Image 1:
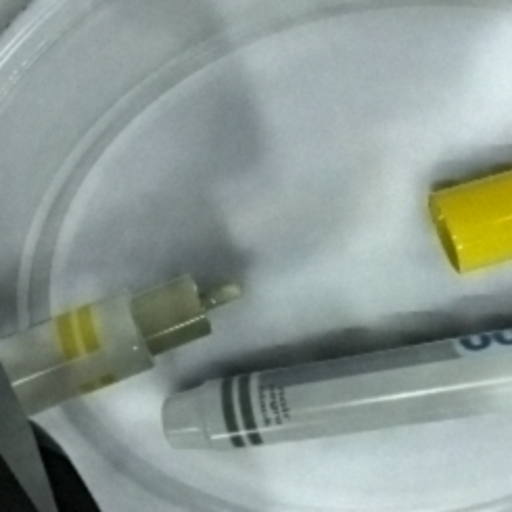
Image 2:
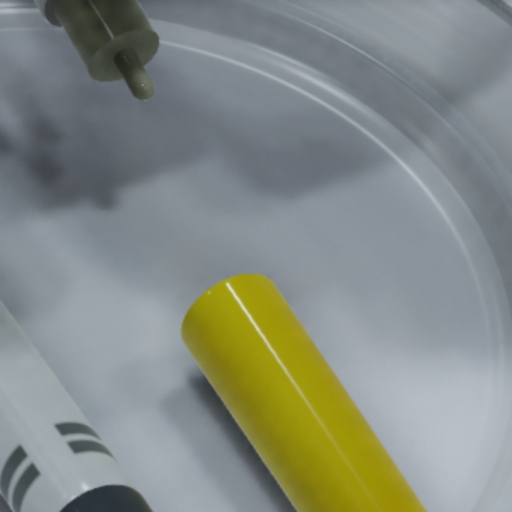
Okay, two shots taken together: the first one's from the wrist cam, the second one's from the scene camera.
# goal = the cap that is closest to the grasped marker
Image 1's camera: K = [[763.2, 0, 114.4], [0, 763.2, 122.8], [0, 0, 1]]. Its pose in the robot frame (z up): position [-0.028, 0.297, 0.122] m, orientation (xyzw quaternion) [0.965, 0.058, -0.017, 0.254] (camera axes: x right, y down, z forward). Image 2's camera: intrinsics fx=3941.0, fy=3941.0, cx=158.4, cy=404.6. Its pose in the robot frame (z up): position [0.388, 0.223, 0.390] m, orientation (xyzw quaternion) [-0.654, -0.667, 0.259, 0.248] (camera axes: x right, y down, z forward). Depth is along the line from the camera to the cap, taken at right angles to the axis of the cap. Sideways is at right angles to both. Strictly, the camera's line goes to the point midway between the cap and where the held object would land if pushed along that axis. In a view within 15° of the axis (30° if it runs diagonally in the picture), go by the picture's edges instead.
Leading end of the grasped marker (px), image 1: (243, 286)
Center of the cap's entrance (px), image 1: (444, 233)
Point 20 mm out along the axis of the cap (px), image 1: (331, 265)
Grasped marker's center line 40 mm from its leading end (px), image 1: (31, 369)
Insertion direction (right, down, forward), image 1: [0.93, -0.32, -0.20]
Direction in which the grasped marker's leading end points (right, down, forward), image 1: [0.92, -0.38, -0.05]
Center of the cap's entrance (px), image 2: (228, 313)
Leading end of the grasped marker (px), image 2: (148, 98)
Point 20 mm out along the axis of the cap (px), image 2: (161, 213)
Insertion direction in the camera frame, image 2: [0.45, 0.69, -0.57]
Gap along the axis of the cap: 35.4 mm
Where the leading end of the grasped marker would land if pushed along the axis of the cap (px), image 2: (268, 271)
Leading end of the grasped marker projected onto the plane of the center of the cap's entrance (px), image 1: (449, 227)
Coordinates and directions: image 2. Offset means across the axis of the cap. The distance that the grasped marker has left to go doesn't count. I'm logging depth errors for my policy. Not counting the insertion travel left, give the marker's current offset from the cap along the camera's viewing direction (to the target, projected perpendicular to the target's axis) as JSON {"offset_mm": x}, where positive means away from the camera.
{"offset_mm": -2.8}
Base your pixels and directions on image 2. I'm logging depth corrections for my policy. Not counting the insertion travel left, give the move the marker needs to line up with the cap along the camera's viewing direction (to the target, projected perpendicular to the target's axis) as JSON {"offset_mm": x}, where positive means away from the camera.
{"offset_mm": 2.8}
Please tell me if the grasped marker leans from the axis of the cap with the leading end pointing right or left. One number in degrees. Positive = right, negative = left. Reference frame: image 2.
-4
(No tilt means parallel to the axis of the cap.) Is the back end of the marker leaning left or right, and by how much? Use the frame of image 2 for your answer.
Right, 4°
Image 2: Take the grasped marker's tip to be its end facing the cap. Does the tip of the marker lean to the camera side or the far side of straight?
It leans to the far side, by 8°.
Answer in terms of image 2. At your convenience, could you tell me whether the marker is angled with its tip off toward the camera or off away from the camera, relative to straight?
Away
